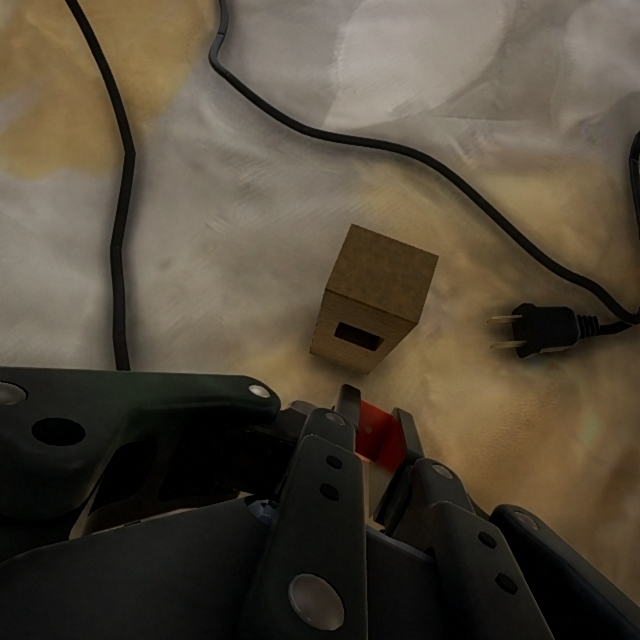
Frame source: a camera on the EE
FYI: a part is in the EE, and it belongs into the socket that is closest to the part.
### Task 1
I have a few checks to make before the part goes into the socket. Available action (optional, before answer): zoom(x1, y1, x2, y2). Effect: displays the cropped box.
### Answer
zoom(270, 270, 460, 460)
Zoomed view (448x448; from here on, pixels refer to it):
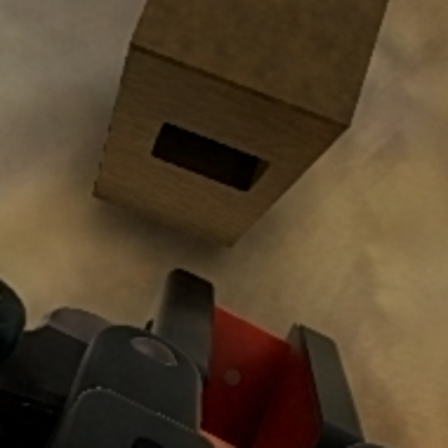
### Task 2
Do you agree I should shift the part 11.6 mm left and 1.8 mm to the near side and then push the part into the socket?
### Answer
Not yet. Swing the part's rear end 4° right, pivoting on its leading end. Twist it 11° counterclockwise, as seen from its rear end. Then make that move, and push it straight in.
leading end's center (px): (232, 324)
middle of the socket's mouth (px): (207, 158)
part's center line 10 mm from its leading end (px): (206, 388)
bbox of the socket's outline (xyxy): [149, 120, 272, 193]
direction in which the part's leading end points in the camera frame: [0.42, -0.85, 0.34]
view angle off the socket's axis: 70°
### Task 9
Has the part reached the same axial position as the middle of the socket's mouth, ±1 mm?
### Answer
no
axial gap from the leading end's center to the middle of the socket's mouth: 22.5 mm
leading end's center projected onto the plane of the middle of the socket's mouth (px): (277, 187)
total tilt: 4°
